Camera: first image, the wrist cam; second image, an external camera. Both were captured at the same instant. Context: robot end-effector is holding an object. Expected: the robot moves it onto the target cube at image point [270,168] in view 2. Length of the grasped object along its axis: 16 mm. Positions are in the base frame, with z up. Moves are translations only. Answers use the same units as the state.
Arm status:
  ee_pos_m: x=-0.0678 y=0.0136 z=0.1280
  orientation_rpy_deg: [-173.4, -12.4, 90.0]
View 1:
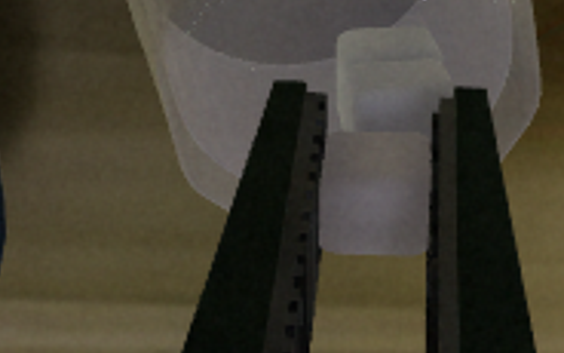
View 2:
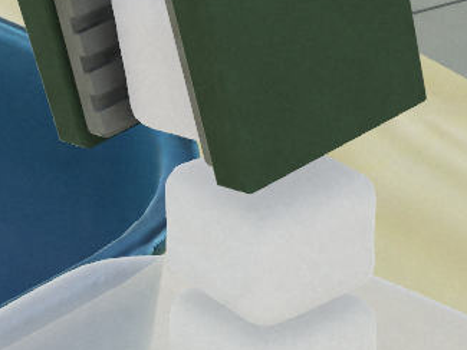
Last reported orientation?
[-173.4, -12.4, 90.0]

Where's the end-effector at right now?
x=-0.0678 y=0.0136 z=0.1280
